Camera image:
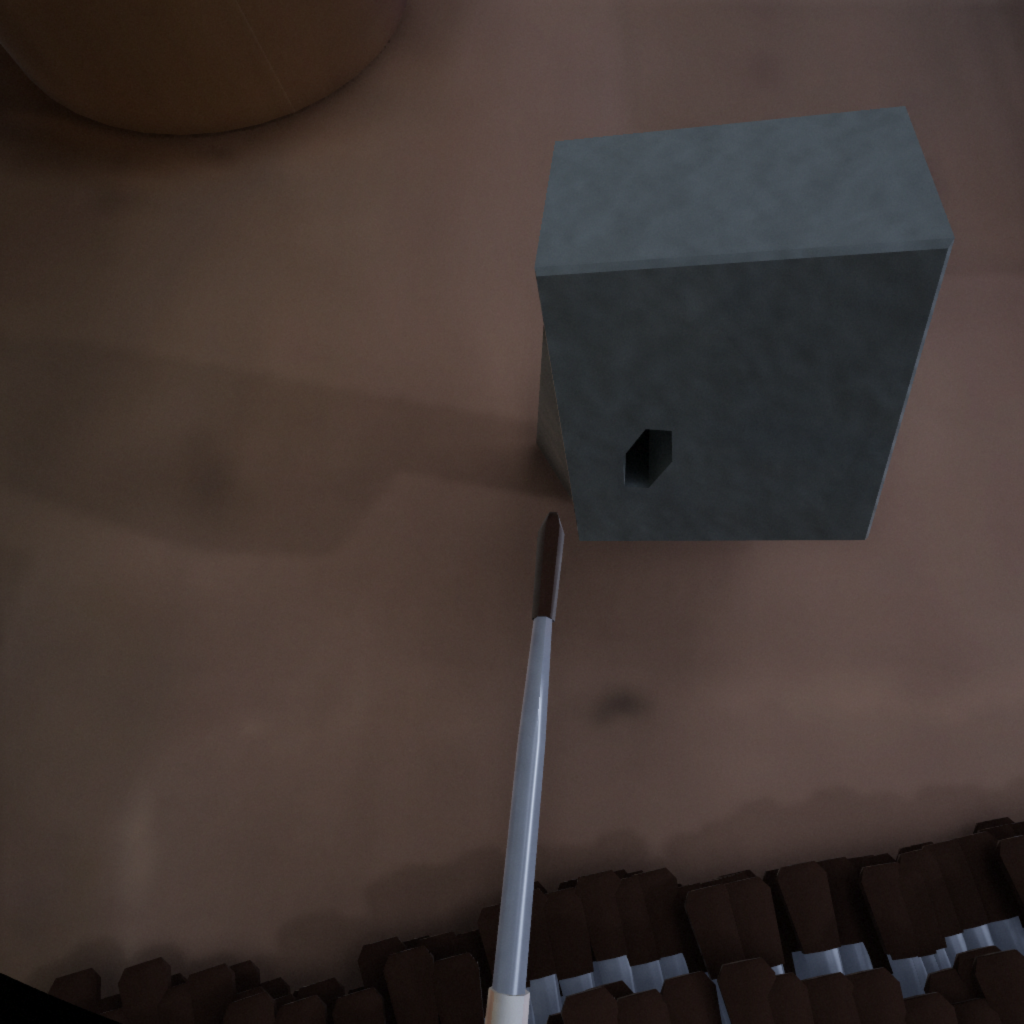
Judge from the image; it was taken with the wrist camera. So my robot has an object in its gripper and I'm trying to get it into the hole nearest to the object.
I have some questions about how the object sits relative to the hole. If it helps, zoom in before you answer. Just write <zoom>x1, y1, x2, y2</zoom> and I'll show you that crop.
<zoom>330, 390, 840, 900</zoom>
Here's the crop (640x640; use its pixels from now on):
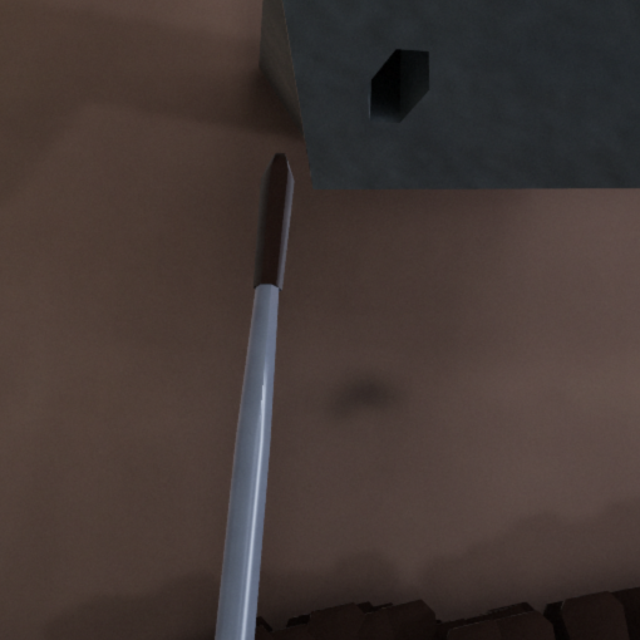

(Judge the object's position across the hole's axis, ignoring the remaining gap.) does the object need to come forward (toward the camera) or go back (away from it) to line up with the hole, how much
back, 0.8 mm

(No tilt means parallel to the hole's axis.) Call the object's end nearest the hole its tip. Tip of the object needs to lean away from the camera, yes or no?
Yes

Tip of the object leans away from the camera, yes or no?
No
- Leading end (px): [279, 161]
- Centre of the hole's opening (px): [397, 87]
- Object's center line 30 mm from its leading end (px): [241, 575]
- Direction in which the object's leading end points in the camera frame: [0.10, -0.95, 0.28]
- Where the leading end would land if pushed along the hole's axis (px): [288, 75]
